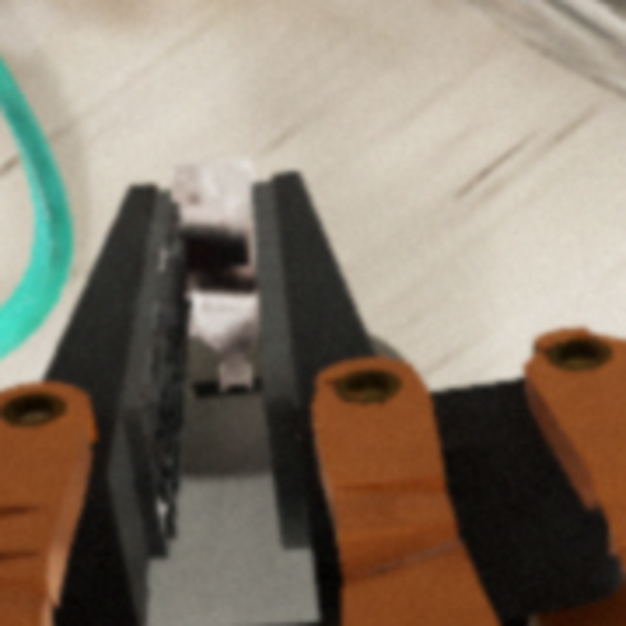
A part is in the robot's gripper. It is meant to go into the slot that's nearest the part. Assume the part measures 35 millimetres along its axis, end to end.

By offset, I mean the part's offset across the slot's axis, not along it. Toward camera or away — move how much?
4.0 mm away from the camera.
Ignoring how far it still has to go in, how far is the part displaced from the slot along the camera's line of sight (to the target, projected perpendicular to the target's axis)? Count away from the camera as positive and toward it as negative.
-4.0 mm
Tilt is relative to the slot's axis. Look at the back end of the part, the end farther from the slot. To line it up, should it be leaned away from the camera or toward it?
Toward it
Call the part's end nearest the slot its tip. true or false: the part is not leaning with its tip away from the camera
true
